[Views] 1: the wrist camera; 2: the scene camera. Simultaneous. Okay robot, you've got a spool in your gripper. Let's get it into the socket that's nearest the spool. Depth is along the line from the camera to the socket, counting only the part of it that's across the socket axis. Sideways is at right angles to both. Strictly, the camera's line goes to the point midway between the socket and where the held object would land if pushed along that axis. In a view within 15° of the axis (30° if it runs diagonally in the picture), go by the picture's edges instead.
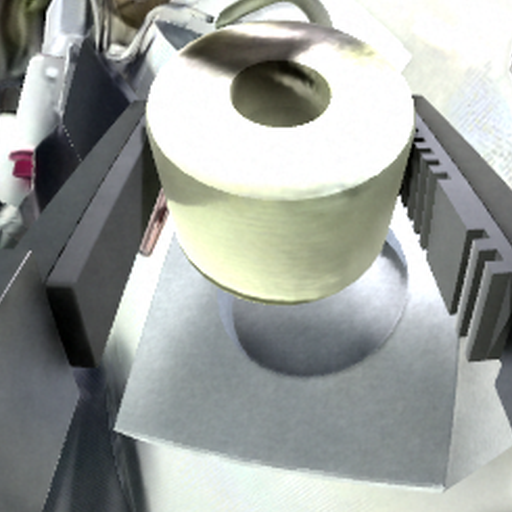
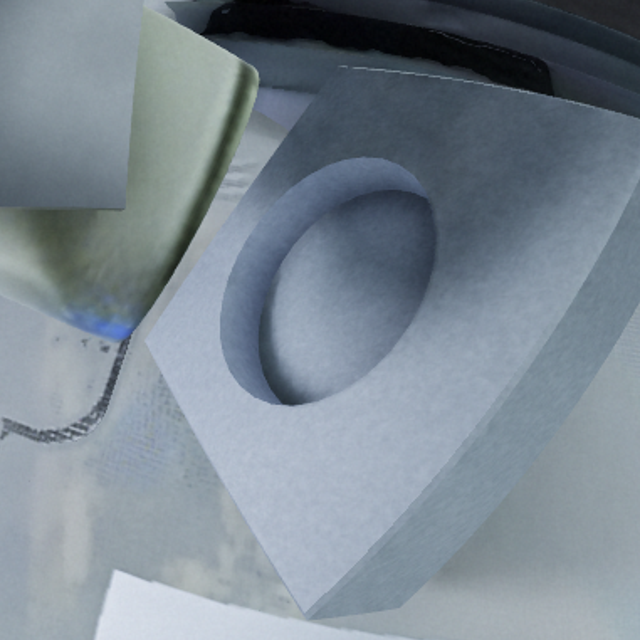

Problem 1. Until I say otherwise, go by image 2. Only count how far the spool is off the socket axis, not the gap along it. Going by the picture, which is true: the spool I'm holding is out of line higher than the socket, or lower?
lower
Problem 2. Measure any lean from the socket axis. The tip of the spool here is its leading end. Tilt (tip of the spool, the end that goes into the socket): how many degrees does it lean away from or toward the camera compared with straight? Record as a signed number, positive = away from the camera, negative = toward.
-14°
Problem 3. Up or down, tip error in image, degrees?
Up 6°
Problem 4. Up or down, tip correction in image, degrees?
Down 6°
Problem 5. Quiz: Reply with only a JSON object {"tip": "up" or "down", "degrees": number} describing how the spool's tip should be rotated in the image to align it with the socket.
{"tip": "down", "degrees": 6}
